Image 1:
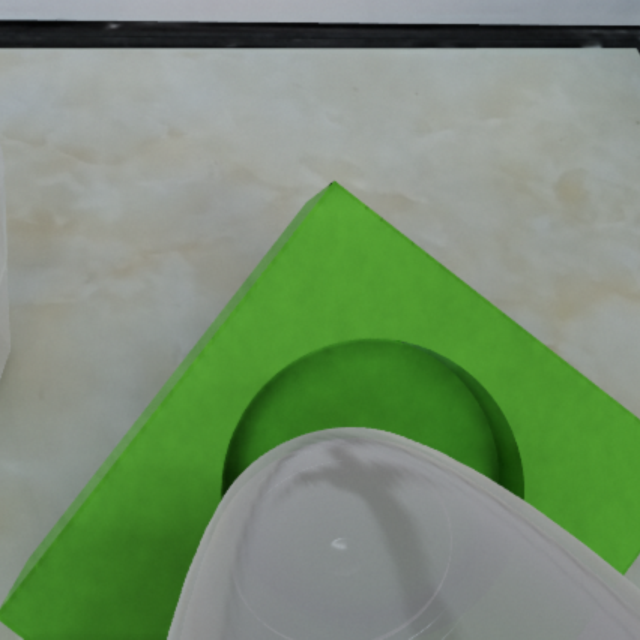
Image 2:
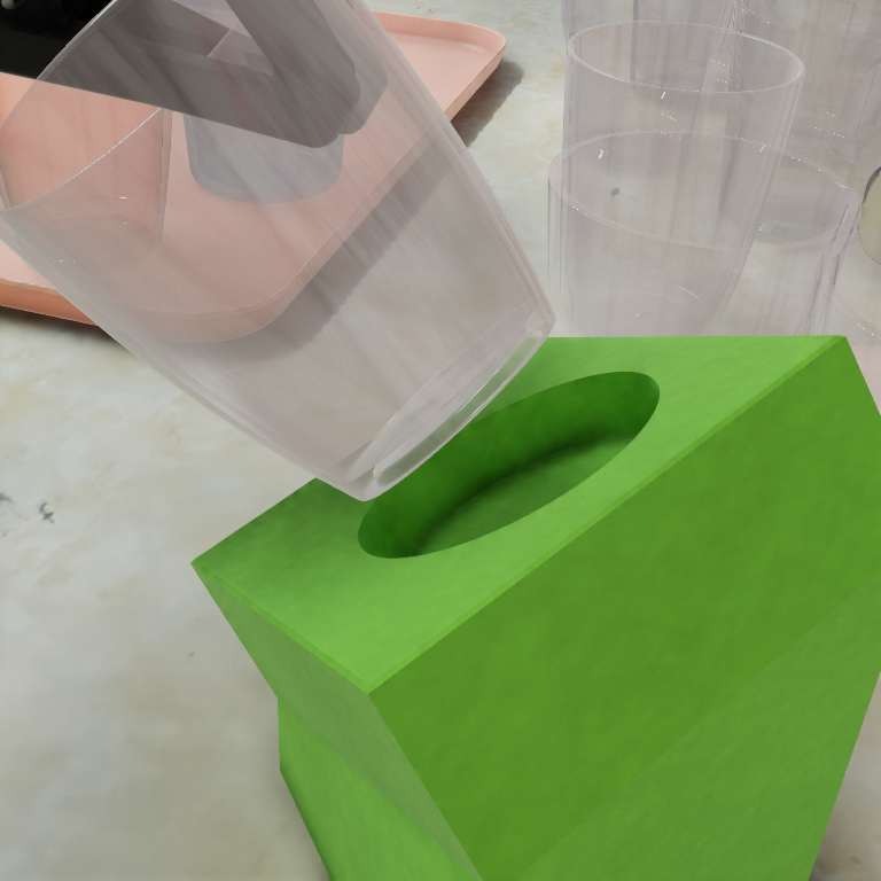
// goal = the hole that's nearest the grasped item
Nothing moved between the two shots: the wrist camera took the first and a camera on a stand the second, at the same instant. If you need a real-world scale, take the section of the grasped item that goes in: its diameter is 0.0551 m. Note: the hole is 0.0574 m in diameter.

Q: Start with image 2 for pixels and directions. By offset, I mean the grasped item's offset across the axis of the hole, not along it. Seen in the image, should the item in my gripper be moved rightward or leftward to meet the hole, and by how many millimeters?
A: Rightward, 2.9 mm
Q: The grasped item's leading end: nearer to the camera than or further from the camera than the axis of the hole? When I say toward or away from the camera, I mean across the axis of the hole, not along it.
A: further
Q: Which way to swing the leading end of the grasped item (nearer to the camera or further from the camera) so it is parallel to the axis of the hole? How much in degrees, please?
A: further, 8 degrees
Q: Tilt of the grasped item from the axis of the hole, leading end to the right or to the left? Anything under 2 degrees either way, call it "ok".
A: right
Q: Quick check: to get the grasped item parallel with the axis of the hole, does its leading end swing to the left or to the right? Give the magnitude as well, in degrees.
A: left, 15 degrees
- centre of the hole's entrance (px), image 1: [373, 491]
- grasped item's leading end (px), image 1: [341, 549]
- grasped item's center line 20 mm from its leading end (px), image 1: [367, 622]
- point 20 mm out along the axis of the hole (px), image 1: [402, 518]
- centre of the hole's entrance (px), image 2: [504, 459]
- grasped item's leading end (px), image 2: [458, 408]
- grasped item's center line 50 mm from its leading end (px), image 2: [260, 200]
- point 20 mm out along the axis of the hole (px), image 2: [450, 359]
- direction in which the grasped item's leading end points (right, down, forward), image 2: [0.69, 0.72, 0.13]
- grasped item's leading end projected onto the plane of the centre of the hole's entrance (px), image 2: [481, 450]
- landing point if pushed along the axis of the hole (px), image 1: [332, 535]
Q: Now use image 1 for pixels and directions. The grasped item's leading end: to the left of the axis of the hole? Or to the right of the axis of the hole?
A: left
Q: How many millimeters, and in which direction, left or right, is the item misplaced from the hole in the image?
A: 7.9 mm, left
